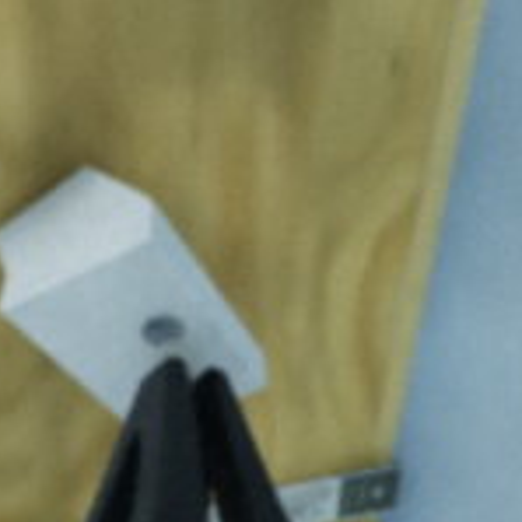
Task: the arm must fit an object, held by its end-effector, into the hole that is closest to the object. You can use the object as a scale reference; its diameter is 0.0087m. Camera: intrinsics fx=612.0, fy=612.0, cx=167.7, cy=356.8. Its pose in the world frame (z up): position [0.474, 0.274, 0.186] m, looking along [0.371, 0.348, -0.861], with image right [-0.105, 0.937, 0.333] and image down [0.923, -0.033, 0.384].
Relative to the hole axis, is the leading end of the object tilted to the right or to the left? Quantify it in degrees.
Hard to tell from this view: probably between 30.0° left and 0.0°. I'd look again from closer, or from another side.
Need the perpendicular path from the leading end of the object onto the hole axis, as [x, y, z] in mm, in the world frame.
[0.4, -1.9, -0.8]
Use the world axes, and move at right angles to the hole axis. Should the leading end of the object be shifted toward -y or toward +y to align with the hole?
-y
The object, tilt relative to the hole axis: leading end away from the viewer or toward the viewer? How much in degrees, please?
Hard to tell from this view: probably between 1.0° toward and 29.0° away. A closer look or another angle would help.
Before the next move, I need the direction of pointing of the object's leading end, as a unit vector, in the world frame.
[-0.22, 0.17, -0.96]
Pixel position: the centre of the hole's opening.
(164, 332)
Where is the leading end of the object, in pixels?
(173, 355)
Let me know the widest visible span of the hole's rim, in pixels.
46
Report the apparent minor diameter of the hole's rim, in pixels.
31
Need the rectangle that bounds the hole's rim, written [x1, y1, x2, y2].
[141, 316, 187, 347]
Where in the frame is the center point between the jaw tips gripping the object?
(183, 372)
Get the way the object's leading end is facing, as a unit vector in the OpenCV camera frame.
[-0.13, -0.57, 0.81]
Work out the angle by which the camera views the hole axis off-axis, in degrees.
46.6
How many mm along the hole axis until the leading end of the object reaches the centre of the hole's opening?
7.3 mm
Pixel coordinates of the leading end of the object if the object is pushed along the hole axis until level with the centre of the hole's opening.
(173, 331)
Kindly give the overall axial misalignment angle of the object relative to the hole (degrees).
15.5
